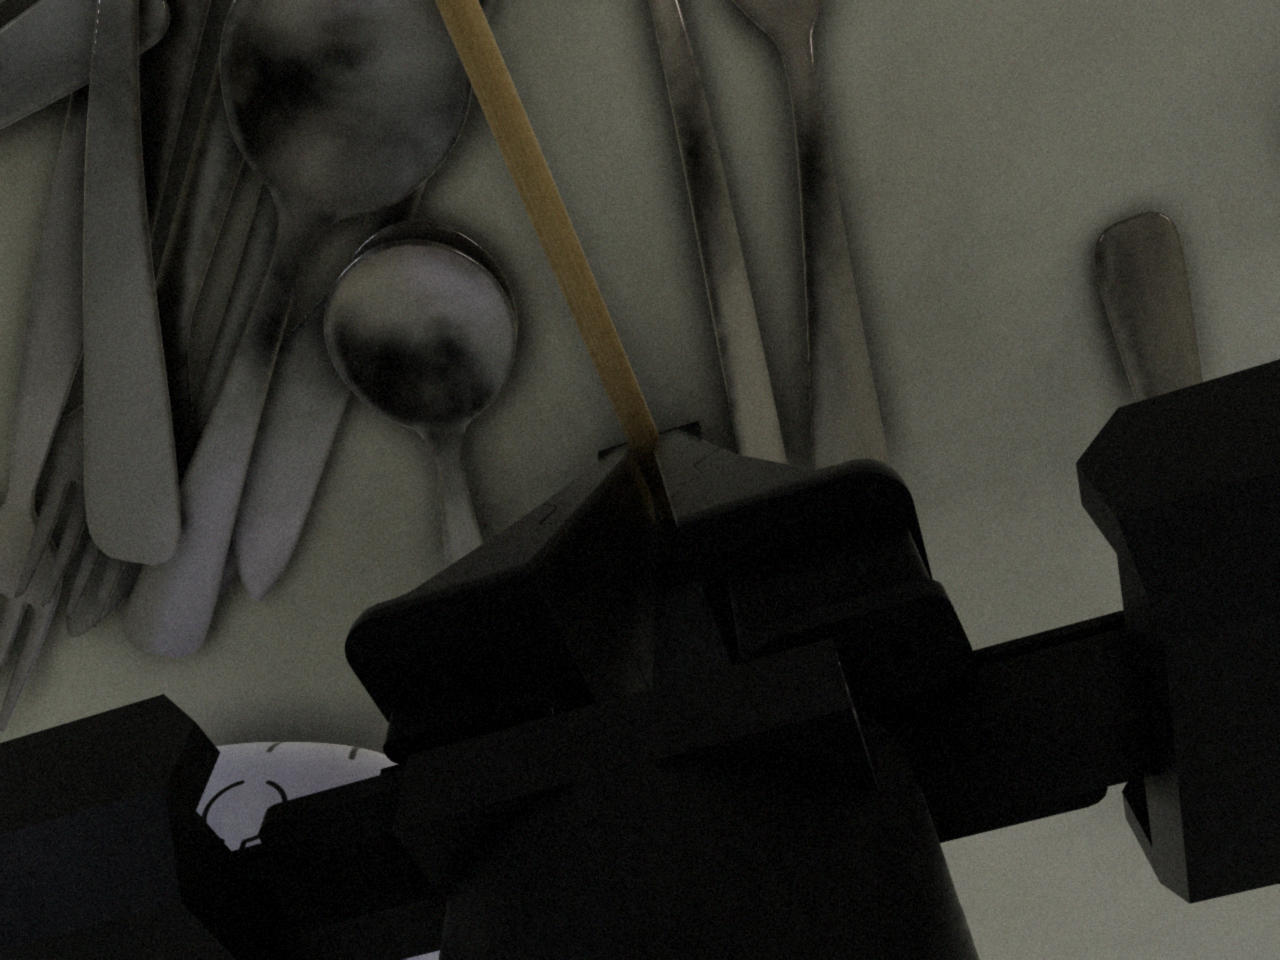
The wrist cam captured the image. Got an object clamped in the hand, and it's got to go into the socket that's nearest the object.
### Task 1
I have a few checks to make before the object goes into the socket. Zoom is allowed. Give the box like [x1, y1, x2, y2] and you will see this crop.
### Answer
[600, 420, 750, 570]
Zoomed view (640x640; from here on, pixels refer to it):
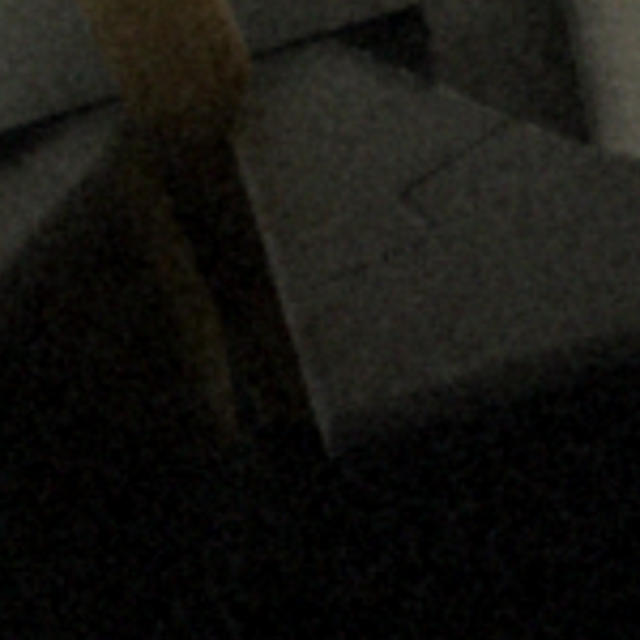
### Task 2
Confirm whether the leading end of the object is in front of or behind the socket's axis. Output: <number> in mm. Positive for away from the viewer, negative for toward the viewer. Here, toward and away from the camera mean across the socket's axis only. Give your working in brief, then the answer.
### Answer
Leading end at [317, 384], socket at [328, 412]
Gap along the axis ≈ 0.6 mm
Pushed straight in, it lands at [320, 393]
Its miss has a component of 20.1 px away from the viewer
Scale that way ≈ 11.55 px/mm
Offset = 20.1 / 11.55 = 1.7 mm
Answer: 1.7
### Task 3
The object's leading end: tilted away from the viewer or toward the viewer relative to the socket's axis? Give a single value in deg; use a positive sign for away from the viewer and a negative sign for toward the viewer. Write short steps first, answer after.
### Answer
If it were straight, the object would be seen about 57° from end-on
It's seen about 51° from end-on
Its back end leans 57 - 51 = 6° toward the viewer, so its leading end points away from the viewer
Answer: 6
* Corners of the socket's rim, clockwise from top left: [244, 388], [401, 342], [414, 436], [252, 483]
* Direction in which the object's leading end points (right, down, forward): [0.32, 0.73, 0.60]
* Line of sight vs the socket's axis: 56 degrees
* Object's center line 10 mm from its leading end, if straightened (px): [253, 216]
